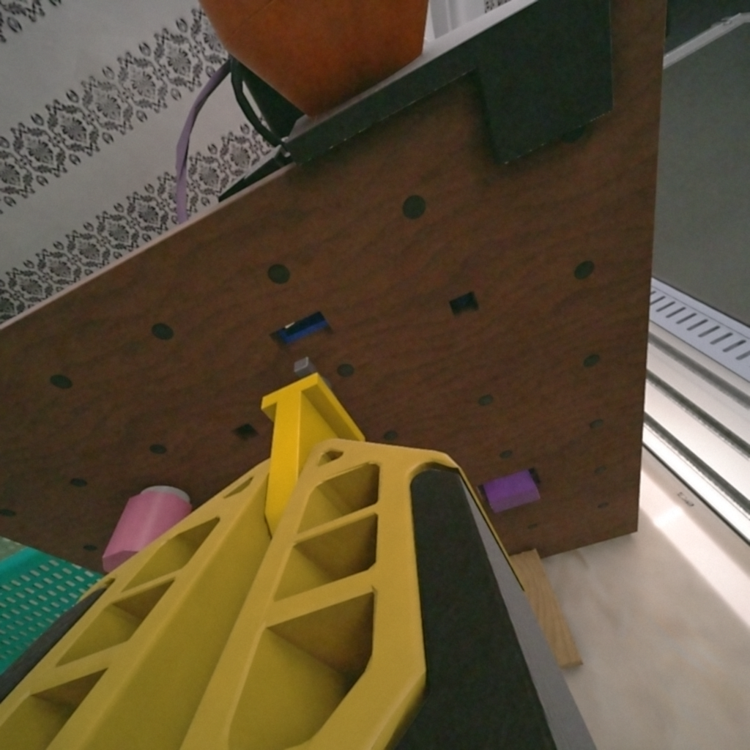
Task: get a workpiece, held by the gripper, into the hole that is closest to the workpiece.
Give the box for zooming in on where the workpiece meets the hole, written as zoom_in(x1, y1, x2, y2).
zoom_in(210, 260, 460, 510)
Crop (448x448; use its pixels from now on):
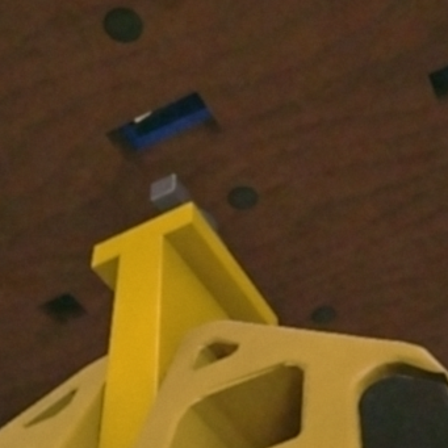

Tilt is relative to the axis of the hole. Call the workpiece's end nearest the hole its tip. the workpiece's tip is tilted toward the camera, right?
no

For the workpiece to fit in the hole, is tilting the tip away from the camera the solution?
No

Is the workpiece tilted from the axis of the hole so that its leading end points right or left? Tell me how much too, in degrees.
0°

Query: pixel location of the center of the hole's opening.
(164, 132)

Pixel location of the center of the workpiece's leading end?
(190, 215)

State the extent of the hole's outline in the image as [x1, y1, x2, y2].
[105, 91, 222, 169]

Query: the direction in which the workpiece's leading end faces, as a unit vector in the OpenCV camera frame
[-0.12, -0.60, 0.79]

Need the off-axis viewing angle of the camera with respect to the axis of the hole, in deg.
35

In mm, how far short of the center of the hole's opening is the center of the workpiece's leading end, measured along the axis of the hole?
22 mm

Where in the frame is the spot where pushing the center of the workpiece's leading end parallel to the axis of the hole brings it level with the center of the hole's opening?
(191, 131)
